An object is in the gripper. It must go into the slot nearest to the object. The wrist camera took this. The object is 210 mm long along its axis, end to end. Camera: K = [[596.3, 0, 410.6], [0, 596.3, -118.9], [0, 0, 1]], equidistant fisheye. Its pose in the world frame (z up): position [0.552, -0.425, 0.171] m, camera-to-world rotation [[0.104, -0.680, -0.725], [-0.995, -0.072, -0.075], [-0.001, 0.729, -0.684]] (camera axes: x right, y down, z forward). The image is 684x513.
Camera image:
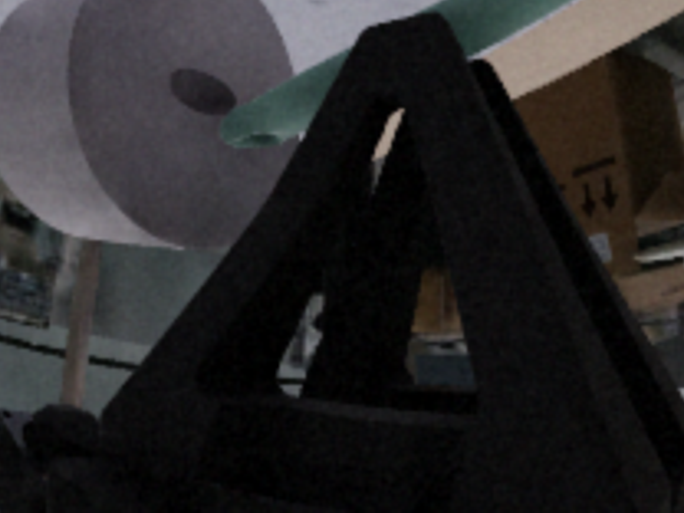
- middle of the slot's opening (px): (204, 92)
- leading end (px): (227, 139)
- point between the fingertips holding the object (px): (430, 46)
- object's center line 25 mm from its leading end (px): (323, 96)
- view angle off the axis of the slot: 44°
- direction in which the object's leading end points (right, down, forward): [-0.85, 0.50, 0.18]
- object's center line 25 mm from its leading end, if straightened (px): (324, 125)
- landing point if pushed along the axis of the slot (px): (204, 141)
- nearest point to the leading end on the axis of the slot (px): (227, 88)

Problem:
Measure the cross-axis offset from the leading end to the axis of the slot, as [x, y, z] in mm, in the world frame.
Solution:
[1.9, 1.3, -10.7]

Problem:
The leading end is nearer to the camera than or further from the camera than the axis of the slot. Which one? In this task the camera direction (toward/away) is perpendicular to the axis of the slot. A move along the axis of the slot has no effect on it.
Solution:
nearer

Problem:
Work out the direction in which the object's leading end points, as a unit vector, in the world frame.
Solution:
[-0.56, 0.79, 0.24]

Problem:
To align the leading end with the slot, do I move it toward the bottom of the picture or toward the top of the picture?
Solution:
up

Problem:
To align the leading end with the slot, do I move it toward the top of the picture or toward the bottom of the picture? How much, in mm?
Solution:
11 mm up

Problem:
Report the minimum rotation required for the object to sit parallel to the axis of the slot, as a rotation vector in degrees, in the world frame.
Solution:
[-12, -8, 0]

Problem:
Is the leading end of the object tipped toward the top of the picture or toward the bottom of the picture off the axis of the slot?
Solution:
down

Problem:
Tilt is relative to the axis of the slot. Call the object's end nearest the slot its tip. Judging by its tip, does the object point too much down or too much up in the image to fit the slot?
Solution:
down

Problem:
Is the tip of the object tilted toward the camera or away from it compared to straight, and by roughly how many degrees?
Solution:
Toward the camera, 7°

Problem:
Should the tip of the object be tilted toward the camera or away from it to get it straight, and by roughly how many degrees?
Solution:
Away from the camera, 7°
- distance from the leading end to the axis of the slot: 11 mm
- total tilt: 14°
